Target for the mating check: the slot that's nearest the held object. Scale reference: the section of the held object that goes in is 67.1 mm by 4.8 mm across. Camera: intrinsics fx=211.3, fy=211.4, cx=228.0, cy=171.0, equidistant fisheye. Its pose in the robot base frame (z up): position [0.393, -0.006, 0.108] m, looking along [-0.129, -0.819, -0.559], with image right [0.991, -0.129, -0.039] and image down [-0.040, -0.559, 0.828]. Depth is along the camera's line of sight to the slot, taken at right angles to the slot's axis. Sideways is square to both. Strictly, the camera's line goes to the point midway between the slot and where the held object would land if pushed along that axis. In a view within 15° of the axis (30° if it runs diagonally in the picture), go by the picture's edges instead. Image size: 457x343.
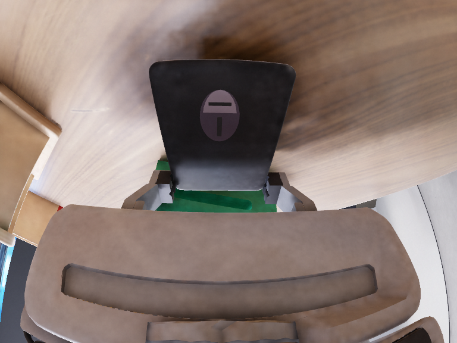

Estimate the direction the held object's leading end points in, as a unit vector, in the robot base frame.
[-0.17, -0.98, 0.06]
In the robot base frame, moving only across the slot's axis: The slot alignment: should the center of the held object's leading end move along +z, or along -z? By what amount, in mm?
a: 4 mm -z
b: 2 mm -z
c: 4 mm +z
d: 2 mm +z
b
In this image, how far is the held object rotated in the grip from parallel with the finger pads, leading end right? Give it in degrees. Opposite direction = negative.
0
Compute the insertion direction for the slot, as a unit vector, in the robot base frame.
[-0.42, -0.91, 0.00]
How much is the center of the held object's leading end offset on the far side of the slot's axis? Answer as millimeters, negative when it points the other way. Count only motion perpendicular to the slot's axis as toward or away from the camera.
-1
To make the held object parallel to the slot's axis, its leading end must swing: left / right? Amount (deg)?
Left, 15°
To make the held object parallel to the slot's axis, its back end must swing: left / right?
Right
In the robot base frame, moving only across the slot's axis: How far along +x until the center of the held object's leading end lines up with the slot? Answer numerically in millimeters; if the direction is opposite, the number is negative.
0
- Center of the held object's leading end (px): (219, 189)
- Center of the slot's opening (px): (212, 199)
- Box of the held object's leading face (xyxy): [178, 186, 260, 191]
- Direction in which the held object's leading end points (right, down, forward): [-0.05, 0.61, 0.79]
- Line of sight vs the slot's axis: 29°
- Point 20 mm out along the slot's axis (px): (218, 188)
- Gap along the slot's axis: 22 mm
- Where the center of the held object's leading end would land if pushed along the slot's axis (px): (212, 200)
